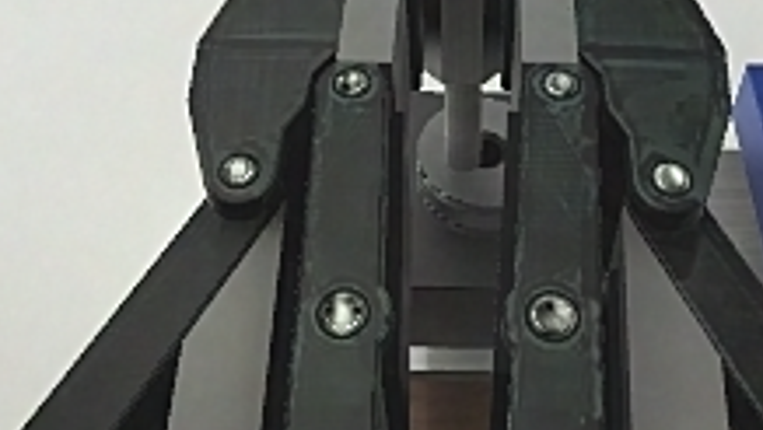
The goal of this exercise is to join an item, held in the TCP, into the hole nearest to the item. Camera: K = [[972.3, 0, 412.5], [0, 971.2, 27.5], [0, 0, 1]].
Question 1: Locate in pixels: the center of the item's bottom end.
(462, 161)
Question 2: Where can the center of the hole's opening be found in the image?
(484, 149)
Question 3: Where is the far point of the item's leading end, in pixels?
(463, 148)
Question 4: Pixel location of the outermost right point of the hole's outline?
(504, 150)
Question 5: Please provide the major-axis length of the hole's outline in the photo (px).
41 px
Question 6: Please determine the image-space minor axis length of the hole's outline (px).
33 px
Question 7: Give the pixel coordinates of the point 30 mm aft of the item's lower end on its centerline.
(463, 34)
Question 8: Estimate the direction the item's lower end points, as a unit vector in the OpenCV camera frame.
[0.03, 0.73, 0.68]
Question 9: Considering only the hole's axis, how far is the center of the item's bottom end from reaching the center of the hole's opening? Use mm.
4 mm
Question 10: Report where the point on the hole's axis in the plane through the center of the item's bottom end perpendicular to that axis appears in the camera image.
(484, 137)
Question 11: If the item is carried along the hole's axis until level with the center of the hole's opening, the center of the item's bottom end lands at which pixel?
(462, 174)
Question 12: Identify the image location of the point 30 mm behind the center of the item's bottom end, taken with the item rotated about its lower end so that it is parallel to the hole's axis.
(465, 40)
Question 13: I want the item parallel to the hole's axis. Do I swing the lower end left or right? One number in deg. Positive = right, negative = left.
-1
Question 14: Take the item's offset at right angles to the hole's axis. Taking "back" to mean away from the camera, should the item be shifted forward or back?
back
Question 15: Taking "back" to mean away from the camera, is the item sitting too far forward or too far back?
too far forward
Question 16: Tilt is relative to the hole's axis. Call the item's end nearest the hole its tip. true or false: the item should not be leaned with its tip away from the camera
false
